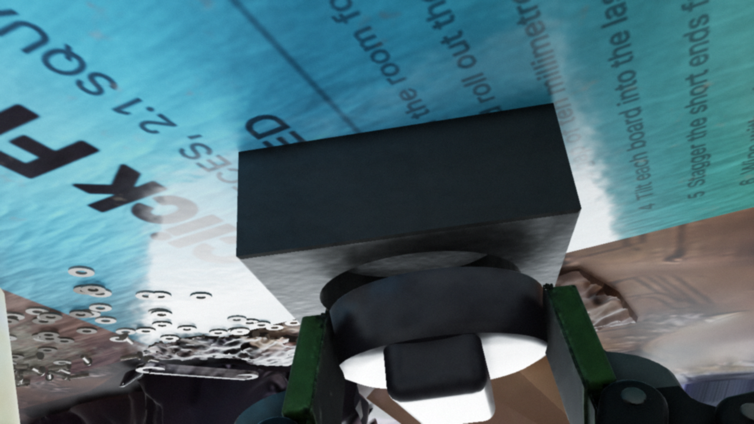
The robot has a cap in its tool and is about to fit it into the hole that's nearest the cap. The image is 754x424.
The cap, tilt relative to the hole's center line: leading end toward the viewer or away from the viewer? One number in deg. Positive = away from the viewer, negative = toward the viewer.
0.0
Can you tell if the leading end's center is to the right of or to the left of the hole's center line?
right
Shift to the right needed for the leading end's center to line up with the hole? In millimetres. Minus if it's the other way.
-3.9
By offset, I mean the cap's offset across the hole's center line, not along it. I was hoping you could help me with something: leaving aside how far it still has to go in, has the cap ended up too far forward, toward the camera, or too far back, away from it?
forward
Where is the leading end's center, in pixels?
(435, 306)
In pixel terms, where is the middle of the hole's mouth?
(420, 291)
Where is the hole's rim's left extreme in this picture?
(321, 303)
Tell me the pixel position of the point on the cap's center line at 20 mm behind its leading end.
(444, 375)
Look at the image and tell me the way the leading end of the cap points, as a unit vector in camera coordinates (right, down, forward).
[-0.08, -0.89, 0.45]
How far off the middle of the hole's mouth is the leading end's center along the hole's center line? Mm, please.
8.7 mm
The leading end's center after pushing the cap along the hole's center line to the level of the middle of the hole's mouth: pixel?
(431, 278)
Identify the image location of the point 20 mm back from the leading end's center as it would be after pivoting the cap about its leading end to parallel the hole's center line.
(444, 375)
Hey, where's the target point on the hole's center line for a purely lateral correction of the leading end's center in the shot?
(423, 318)
